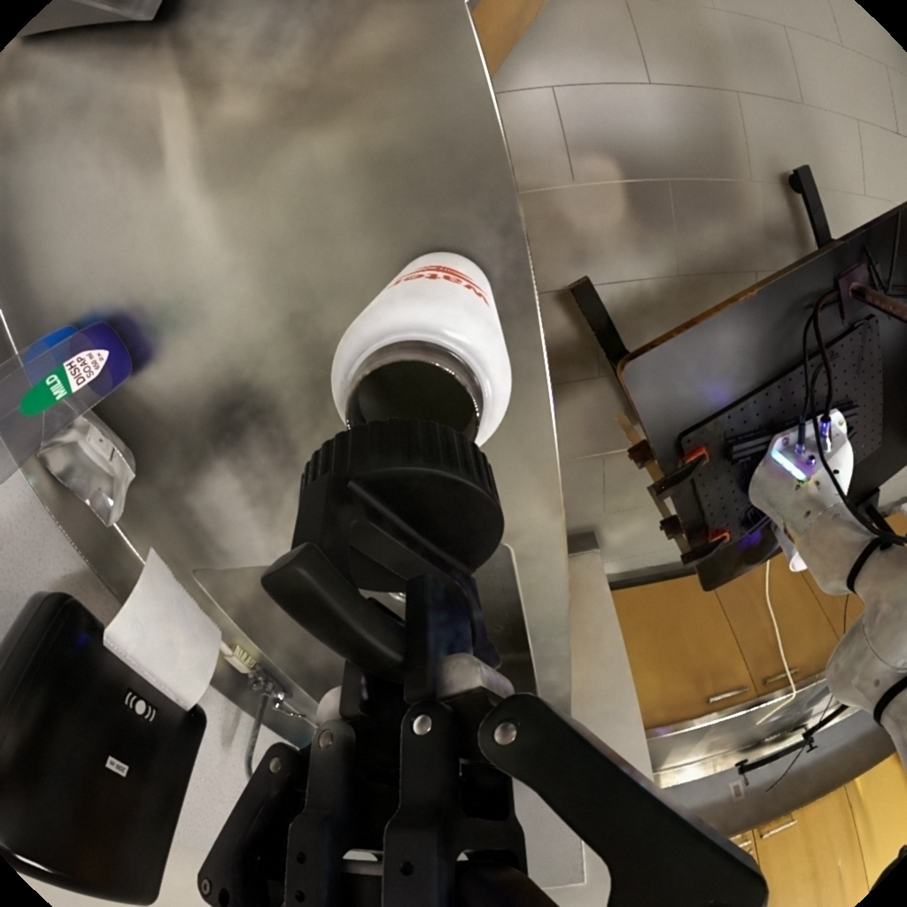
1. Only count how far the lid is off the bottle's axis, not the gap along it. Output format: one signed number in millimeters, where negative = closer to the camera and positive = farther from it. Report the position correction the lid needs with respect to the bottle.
-9
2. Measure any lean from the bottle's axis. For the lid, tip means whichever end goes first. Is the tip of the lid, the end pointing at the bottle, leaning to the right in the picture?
No
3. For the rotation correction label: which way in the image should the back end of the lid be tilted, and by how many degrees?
Left, 11°
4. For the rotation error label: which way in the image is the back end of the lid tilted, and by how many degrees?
Right, 11°
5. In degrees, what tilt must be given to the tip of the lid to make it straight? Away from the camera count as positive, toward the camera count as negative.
+6°
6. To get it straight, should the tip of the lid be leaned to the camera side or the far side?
Lean it 6° to the far side.
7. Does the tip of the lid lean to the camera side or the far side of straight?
It leans to the camera side, by 6°.
